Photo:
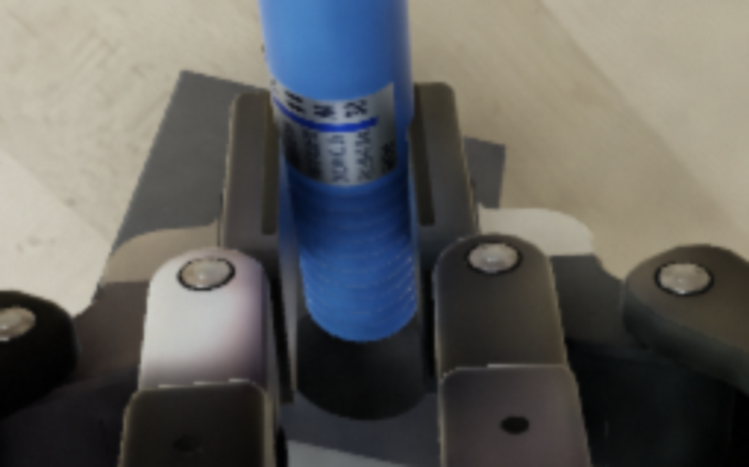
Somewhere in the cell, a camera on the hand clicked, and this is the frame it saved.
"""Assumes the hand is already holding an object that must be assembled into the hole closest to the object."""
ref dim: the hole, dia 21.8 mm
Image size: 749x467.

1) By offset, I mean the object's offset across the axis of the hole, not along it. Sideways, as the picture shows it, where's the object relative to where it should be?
Too far left
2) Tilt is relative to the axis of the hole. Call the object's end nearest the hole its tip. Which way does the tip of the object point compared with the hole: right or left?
Right
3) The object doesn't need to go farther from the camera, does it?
No, it doesn't.
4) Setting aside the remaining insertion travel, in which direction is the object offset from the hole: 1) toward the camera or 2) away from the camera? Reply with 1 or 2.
2
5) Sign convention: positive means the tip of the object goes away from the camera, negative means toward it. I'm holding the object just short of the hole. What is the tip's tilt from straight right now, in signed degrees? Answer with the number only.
14
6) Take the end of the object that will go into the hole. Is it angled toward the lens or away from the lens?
Away from the lens
